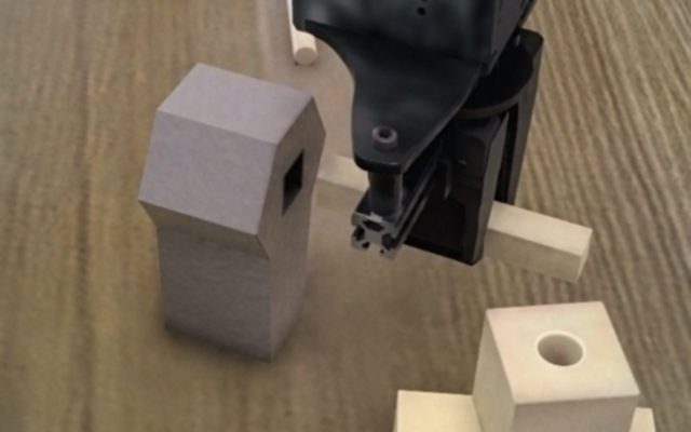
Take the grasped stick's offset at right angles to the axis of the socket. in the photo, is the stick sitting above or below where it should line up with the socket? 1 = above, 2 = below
1
